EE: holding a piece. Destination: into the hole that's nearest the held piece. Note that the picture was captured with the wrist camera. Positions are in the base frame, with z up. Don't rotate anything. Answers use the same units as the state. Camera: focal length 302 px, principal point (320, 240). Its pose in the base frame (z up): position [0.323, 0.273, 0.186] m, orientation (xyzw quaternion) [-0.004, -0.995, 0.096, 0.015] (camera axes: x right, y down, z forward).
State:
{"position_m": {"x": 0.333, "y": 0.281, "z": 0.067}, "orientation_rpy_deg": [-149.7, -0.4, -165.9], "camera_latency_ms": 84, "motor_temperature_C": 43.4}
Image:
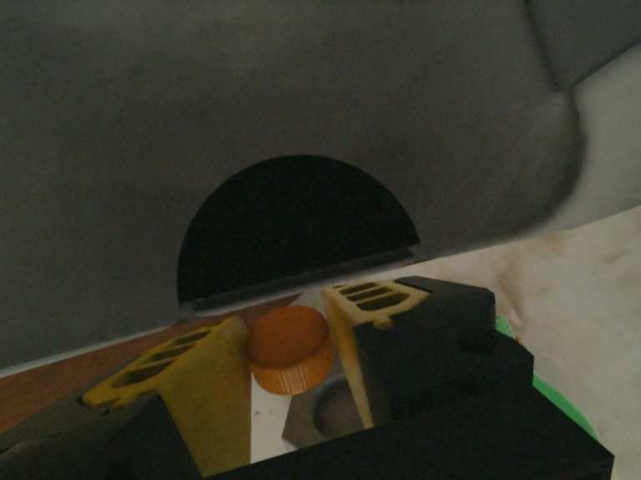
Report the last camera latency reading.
84 ms
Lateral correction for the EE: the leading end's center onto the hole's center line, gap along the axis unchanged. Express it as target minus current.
{"x": -0.014, "y": -0.005, "z": -0.001}
